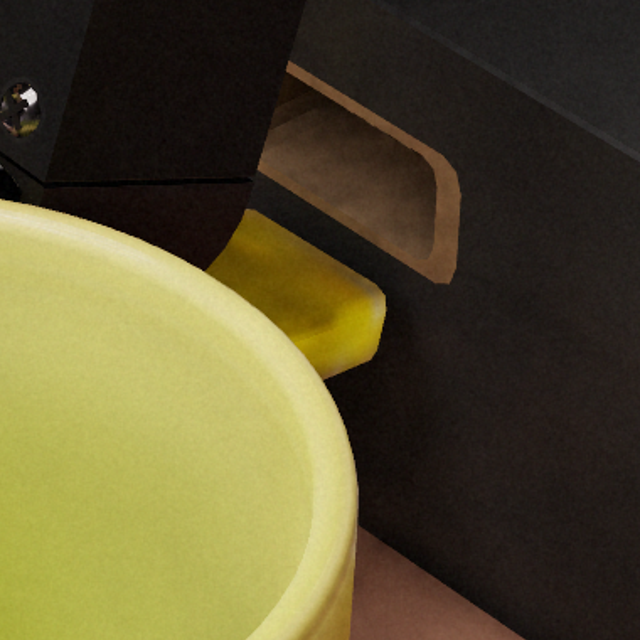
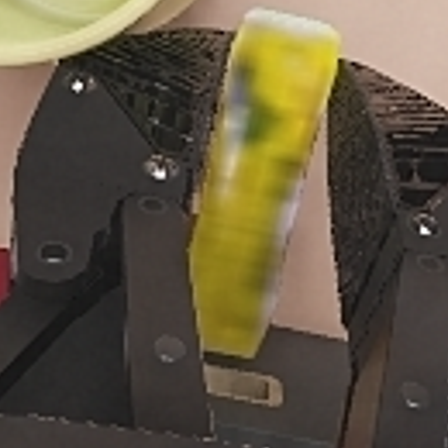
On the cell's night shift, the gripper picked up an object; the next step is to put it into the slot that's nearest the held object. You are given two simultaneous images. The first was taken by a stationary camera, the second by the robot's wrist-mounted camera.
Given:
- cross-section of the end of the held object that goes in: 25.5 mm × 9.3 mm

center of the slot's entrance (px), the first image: (337, 155)
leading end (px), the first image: (313, 282)
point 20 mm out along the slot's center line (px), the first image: (193, 228)
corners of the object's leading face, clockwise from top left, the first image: (248, 199), (398, 291), (379, 366), (231, 273)
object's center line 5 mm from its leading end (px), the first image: (280, 290)
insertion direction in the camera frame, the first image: [0.74, -0.39, 0.54]
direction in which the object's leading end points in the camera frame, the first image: [0.70, -0.18, 0.69]
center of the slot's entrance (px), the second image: (214, 379)
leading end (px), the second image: (215, 344)
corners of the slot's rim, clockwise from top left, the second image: (161, 357), (268, 378), (270, 402), (156, 380)
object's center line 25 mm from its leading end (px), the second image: (233, 270)
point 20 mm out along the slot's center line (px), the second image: (231, 308)
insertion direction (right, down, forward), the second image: [-0.23, 0.95, 0.23]
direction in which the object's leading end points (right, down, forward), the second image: [-0.22, 0.85, 0.47]
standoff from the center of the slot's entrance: 3.4 mm
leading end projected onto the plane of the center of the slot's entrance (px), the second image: (213, 355)
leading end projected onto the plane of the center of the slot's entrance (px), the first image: (337, 270)
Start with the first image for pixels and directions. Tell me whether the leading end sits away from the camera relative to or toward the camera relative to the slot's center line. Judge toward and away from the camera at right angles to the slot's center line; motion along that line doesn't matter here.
away
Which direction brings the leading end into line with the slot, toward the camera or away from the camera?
toward
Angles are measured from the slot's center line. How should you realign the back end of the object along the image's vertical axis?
Tilt it down
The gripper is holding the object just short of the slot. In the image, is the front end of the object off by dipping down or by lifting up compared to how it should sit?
down
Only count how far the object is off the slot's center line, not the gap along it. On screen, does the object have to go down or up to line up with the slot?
Up
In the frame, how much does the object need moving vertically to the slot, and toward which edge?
10.6 mm, toward the top edge
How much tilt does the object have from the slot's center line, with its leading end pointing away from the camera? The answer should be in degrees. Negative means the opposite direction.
11
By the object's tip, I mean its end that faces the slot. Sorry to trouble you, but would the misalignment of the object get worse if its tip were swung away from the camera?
Yes
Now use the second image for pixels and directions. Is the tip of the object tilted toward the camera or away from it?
away
